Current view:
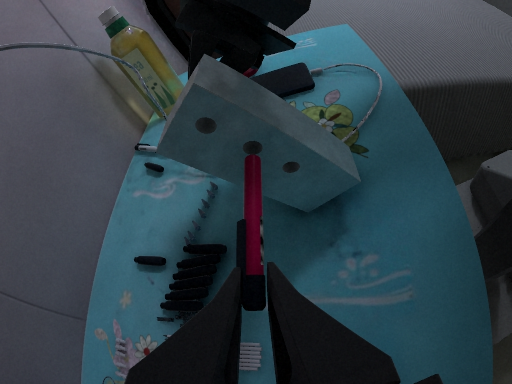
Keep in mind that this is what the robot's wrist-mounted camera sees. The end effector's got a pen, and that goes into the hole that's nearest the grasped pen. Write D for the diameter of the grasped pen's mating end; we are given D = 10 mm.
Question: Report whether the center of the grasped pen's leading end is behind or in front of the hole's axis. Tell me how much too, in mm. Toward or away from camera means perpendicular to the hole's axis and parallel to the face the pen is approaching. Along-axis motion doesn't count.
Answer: in front, 4 mm
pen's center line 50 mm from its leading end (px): x=253, y=242
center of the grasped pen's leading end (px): x=252, y=159

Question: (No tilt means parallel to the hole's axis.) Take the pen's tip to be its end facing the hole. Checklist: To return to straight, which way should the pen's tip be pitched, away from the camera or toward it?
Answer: The tip should be pitched 7° away from the camera.

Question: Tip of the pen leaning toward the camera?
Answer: Yes
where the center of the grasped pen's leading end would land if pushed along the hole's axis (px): x=252, y=143
